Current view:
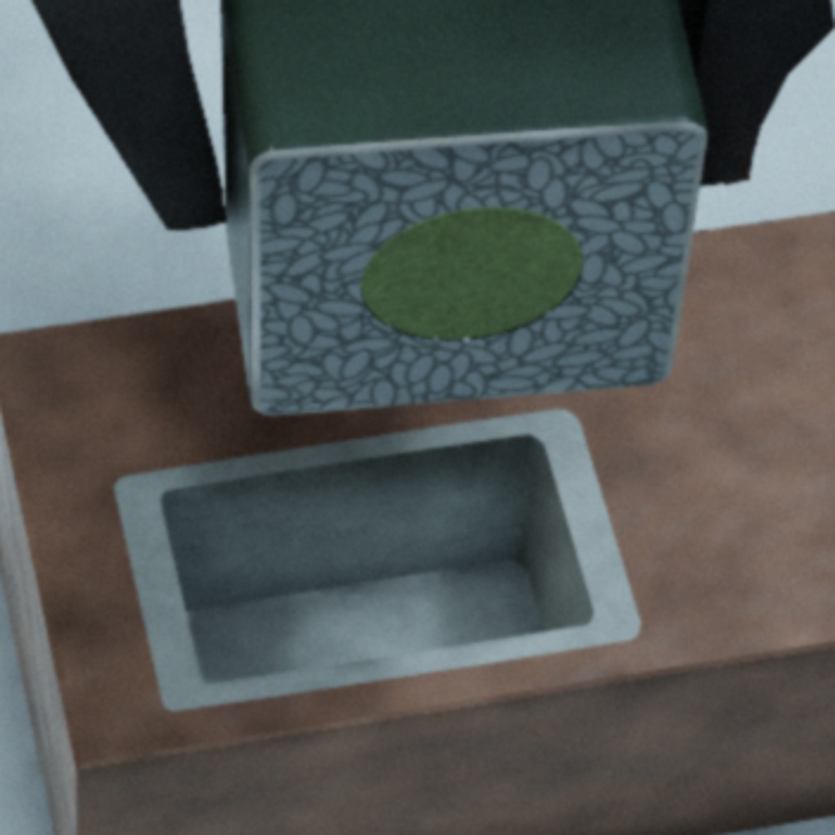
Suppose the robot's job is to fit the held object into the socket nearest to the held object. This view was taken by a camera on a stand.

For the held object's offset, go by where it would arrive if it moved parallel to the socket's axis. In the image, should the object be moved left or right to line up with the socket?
Left
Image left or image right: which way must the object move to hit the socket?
Image left
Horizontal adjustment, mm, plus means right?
-4.1 mm
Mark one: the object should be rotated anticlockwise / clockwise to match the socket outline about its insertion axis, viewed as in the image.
anticlockwise
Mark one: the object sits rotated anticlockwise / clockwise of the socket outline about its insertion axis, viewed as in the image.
clockwise
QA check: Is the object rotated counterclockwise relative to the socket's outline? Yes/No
No
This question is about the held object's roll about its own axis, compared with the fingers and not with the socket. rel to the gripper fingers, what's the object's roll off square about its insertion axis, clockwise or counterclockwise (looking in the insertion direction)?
clockwise
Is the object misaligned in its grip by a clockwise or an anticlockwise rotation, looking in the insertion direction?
Clockwise
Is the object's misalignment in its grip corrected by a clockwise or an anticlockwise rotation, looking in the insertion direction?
Anticlockwise
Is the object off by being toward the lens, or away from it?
Toward the lens, 5.1 mm.
